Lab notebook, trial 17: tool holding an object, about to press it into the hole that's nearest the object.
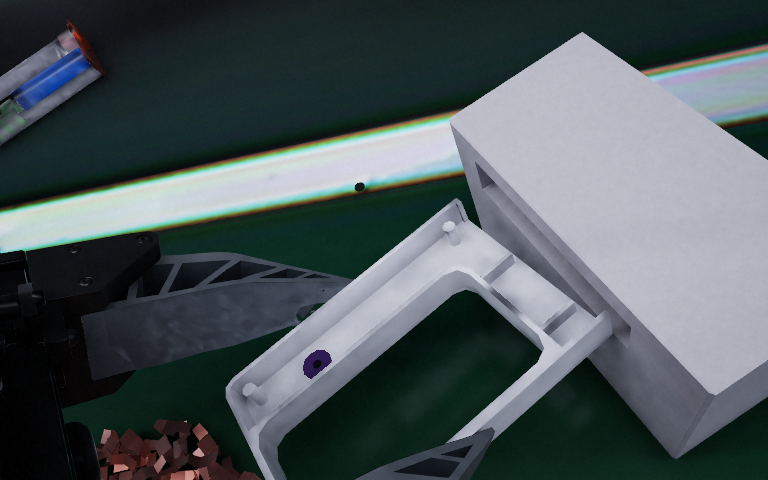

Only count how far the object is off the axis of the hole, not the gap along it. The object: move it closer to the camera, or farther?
Closer
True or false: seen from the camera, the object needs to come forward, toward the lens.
True
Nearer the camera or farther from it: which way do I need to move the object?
Nearer the camera.
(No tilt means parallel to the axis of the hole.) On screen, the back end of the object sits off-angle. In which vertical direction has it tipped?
Down
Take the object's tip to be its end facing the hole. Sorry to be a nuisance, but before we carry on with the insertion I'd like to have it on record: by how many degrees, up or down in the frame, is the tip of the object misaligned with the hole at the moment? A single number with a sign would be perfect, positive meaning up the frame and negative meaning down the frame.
+6°
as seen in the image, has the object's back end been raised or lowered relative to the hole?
it's been lowered.
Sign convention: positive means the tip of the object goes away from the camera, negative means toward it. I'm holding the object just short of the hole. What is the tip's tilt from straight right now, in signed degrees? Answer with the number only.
5
